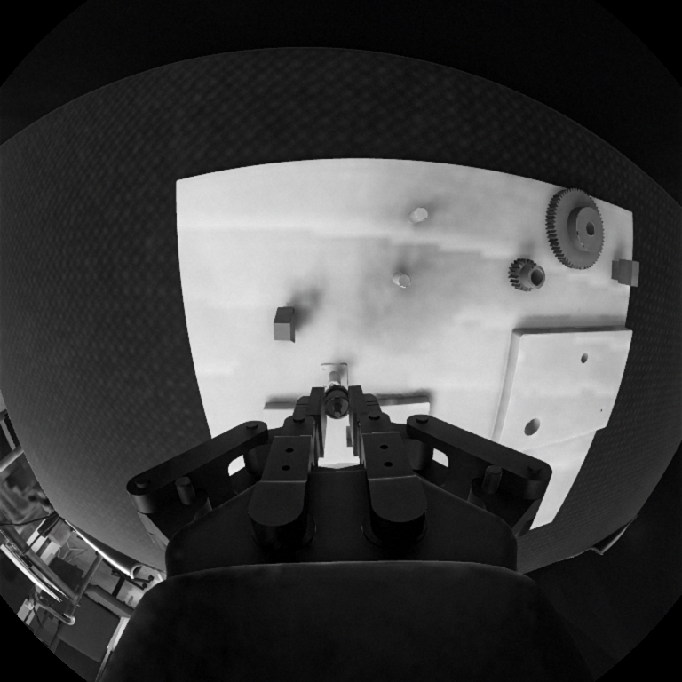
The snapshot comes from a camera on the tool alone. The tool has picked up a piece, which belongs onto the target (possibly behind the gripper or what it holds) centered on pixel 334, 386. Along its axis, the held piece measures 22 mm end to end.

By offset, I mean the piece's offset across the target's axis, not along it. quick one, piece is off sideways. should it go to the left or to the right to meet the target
to the left
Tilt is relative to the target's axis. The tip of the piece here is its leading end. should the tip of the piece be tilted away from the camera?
no
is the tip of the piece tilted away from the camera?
yes
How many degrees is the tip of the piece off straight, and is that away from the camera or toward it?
4°, away from the camera
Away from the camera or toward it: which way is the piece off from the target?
toward
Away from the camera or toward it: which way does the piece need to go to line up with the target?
away
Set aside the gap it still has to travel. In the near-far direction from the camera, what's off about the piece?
It's too near the camera.
